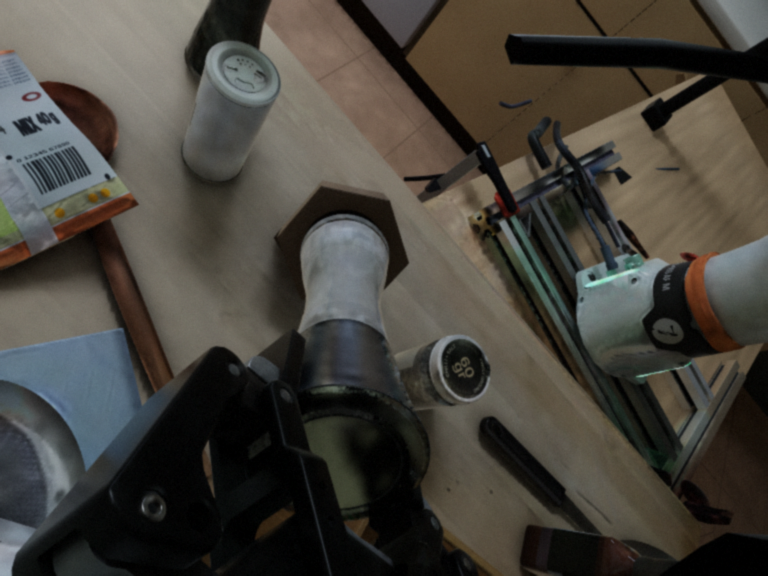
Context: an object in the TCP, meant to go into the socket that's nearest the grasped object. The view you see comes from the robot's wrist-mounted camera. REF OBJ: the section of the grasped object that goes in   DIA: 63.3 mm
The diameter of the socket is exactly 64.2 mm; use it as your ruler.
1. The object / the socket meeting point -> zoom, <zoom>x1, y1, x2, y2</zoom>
<zoom>160, 90, 550, 480</zoom>
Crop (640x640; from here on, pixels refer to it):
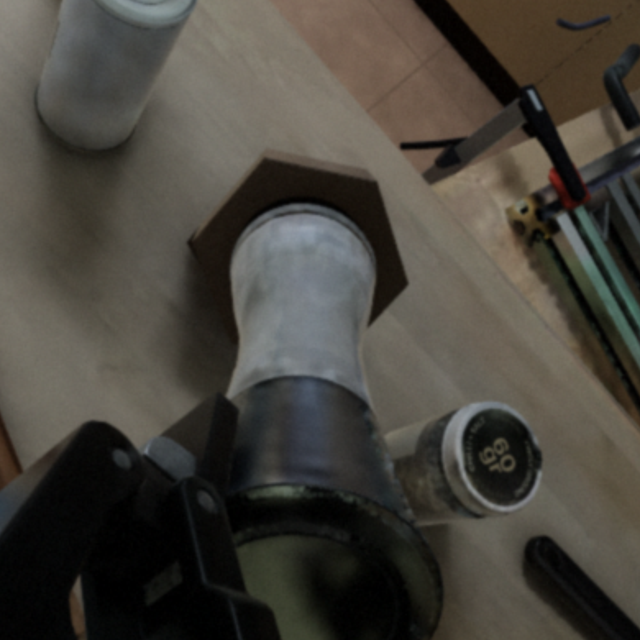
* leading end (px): [303, 273]
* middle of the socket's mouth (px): [302, 264]
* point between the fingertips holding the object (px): [292, 495]
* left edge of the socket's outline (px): [233, 266]
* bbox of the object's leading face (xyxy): [230, 203, 375, 338]
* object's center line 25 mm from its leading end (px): [302, 297]

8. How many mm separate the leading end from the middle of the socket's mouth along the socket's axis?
Can't tell exactly from nearly end-on: probably 23 to 60 mm. A side view would help.
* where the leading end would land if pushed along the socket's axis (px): [302, 258]
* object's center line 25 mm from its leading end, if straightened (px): [305, 289]

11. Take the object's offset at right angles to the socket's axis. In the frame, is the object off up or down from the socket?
up

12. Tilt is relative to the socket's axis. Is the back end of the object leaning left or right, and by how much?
Left, 3°

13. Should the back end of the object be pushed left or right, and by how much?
Right, 3°

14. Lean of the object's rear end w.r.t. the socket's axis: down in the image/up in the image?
down
